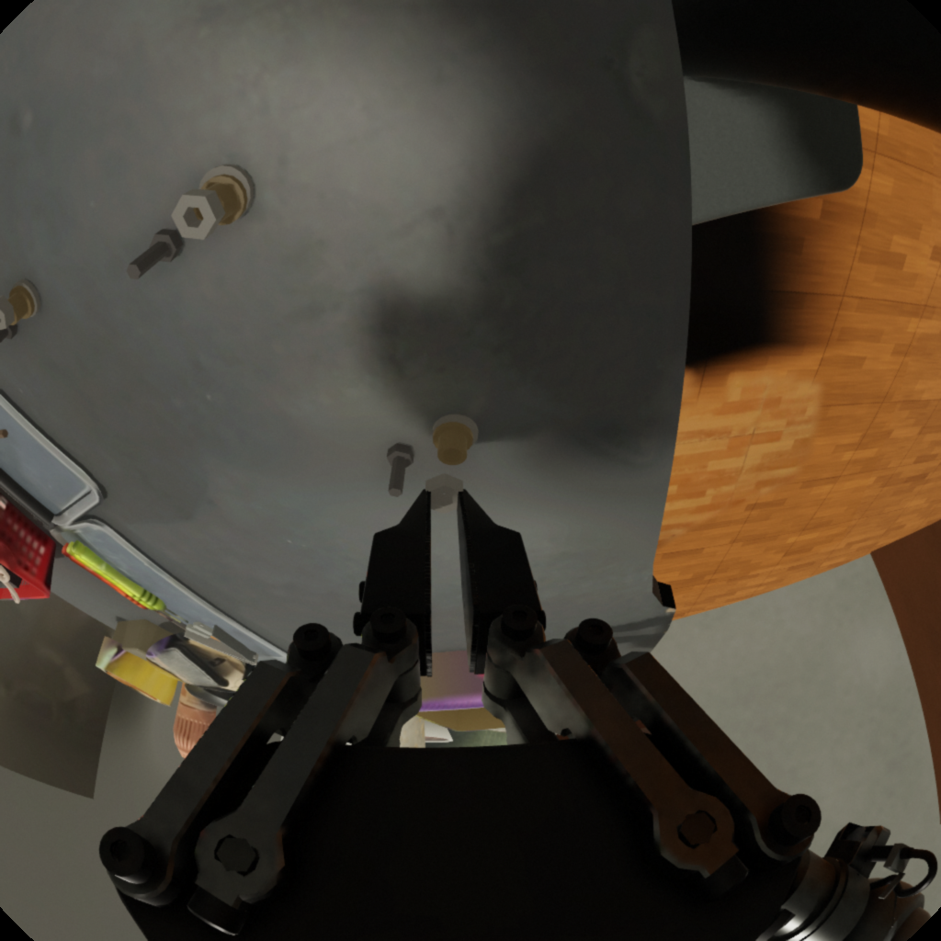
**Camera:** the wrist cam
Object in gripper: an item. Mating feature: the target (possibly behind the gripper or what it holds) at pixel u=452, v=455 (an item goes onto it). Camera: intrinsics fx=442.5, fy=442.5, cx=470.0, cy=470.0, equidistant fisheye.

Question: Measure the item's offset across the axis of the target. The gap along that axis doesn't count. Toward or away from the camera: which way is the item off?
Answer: Toward the camera
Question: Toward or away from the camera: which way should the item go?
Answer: Away from the camera
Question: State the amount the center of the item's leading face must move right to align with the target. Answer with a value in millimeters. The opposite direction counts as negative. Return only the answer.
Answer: 2.1
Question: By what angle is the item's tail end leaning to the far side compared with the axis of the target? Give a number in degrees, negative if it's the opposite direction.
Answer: -4
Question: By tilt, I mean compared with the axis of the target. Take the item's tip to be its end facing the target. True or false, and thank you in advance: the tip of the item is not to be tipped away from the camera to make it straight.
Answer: True
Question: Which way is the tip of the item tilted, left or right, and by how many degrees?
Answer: Left, 3 degrees
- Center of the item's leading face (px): (443,487)
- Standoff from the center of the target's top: 15.2 mm
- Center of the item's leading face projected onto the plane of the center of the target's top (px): (445,451)
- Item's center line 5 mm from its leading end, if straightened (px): (443,500)
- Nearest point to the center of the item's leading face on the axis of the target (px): (450,491)
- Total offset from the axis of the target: 2.7 mm
